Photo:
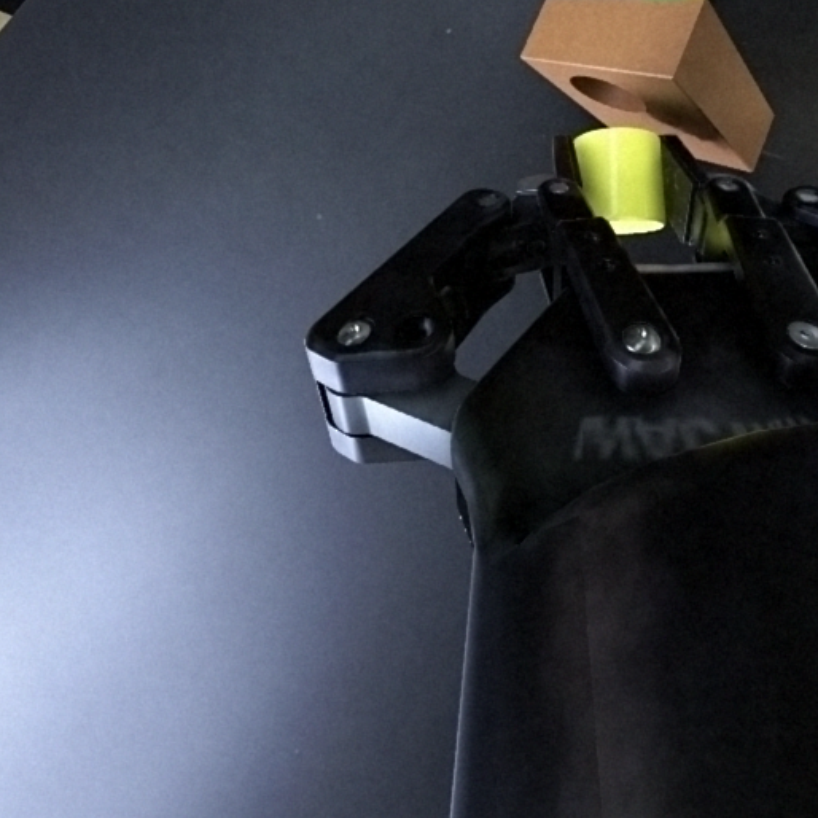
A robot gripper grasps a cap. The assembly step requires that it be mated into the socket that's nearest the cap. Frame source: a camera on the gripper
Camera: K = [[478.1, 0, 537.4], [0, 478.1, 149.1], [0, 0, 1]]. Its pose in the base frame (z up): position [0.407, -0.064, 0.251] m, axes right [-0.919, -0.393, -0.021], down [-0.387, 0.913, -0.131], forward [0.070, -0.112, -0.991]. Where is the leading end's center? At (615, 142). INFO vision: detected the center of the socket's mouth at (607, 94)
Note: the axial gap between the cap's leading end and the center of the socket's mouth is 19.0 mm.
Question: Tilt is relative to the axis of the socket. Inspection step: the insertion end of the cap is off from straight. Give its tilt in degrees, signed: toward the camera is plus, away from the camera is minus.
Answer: -10°

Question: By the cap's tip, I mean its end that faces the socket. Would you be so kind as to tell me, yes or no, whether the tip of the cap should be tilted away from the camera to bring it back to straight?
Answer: No

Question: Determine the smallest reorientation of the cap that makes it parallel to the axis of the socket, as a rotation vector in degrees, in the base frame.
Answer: [-11, 0, -23]

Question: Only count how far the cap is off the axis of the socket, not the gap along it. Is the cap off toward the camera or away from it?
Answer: toward

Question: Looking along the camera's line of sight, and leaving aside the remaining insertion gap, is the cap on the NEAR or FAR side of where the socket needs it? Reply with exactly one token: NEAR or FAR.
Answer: NEAR

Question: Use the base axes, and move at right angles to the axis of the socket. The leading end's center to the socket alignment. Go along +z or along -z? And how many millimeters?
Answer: Hard to tell from this view: somewhere between 20.0 mm -z and 10.0 mm -z. I'd look again from closer, or from another side.

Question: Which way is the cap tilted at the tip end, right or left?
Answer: Left

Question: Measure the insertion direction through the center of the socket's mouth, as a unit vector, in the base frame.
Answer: [0.00, -1.00, 0.00]
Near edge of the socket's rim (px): (610, 83)
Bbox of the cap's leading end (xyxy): [572, 127, 659, 155]
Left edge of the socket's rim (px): (569, 80)
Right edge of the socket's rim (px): (645, 109)
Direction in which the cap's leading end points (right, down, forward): [0.00, -0.95, 0.31]
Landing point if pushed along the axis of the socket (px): (635, 94)
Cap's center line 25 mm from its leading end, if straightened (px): (588, 208)
